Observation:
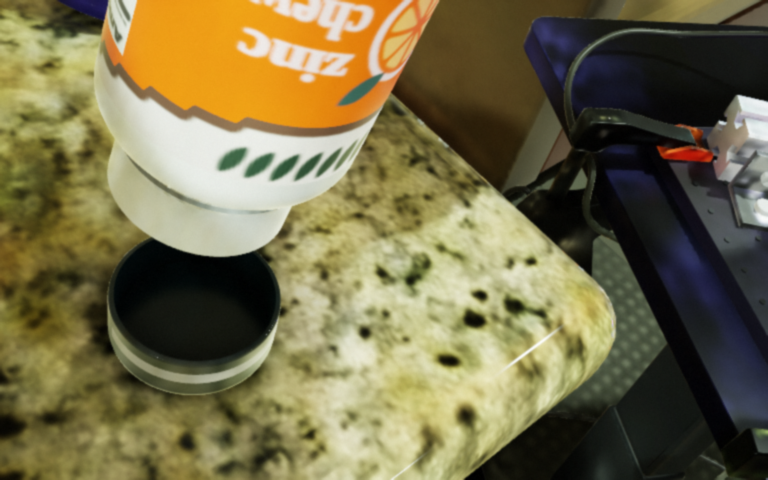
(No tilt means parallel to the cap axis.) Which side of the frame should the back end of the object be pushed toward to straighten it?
Left
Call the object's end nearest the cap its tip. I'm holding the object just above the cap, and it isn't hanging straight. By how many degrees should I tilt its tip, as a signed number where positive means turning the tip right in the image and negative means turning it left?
11°
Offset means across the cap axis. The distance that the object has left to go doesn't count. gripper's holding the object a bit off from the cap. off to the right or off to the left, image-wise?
to the left
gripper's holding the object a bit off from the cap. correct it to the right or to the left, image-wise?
to the right
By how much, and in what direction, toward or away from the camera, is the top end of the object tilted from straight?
3° away from the camera
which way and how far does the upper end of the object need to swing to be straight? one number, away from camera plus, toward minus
-3°
